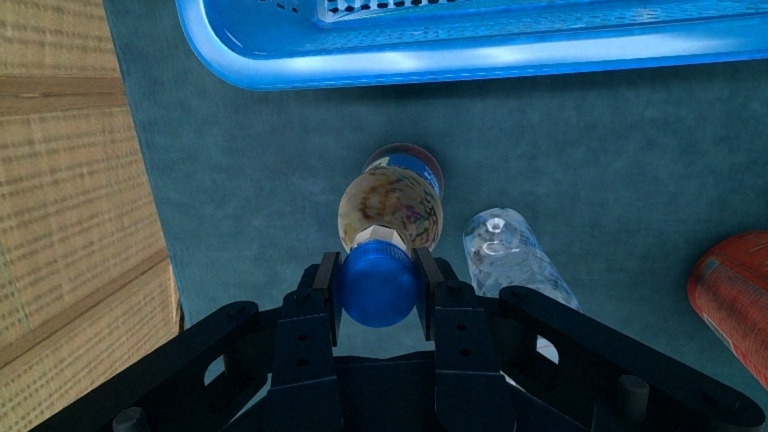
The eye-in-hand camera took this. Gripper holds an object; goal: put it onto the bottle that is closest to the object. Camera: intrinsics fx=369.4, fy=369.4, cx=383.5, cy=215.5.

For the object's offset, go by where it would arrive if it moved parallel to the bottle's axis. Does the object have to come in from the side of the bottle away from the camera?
Yes
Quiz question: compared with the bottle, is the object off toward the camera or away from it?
Away from it
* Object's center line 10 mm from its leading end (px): (378, 284)
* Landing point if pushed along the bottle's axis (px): (379, 268)
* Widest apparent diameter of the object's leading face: 73 px
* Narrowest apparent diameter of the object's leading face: 68 px
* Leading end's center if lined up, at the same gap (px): (372, 270)
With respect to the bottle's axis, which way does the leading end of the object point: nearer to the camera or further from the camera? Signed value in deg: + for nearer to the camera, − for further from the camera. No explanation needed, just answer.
-8
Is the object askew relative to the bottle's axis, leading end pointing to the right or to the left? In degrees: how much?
9 degrees left
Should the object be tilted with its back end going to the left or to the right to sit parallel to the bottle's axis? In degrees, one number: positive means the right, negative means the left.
-9
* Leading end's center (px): (377, 274)
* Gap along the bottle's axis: 6.1 mm
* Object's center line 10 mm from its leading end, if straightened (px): (373, 287)
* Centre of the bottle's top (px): (374, 264)
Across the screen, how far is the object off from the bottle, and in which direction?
2.6 mm to the right
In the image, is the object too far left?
No
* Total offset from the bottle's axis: 2.8 mm
